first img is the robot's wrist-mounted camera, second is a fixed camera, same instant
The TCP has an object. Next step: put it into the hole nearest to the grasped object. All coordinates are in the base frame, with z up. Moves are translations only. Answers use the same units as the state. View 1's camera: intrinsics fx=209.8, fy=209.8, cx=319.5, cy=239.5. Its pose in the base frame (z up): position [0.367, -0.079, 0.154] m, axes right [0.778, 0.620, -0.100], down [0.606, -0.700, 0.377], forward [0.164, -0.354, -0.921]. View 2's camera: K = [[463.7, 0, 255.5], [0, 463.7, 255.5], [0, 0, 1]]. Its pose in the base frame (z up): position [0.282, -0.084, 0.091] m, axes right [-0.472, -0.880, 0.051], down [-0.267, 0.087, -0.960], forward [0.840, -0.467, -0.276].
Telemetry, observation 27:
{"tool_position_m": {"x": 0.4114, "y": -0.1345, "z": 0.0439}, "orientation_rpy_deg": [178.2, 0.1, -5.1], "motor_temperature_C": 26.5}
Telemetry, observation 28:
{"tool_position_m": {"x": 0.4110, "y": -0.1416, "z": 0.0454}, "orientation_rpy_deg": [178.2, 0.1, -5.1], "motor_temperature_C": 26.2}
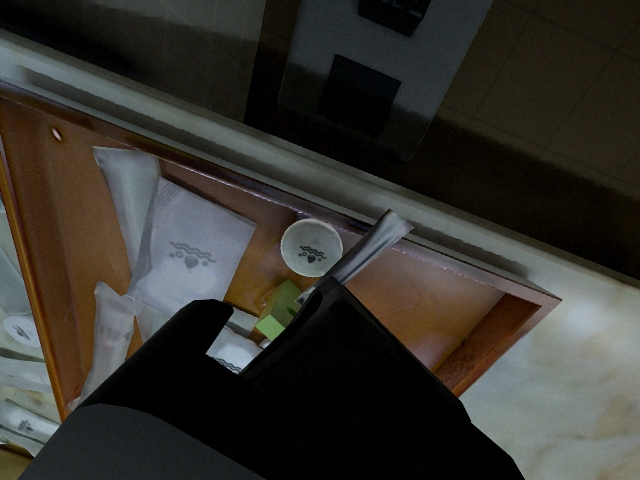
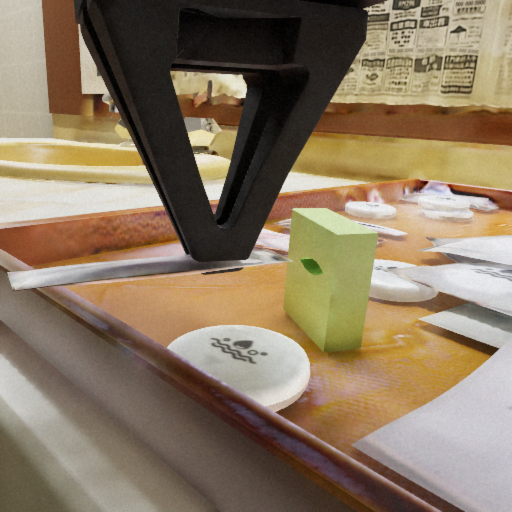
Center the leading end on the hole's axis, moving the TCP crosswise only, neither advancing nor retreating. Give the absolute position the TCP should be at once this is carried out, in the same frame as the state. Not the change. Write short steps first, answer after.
Now at {"x": 0.4110, "y": -0.1416, "z": 0.0454}
Move by {"x": 0.0015, "y": -0.0002, "z": -0.0050}
x: 0.4110 + 0.0015 = 0.4125
y: -0.1416 - 0.0002 = -0.1418
z: 0.0454 - 0.0050 = 0.0404
=> {"x": 0.4125, "y": -0.1418, "z": 0.0404}
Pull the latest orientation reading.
[178.2, 0.1, -5.1]
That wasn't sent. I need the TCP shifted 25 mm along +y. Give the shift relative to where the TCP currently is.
{"x": 0.0000, "y": 0.0250, "z": 0.0000}
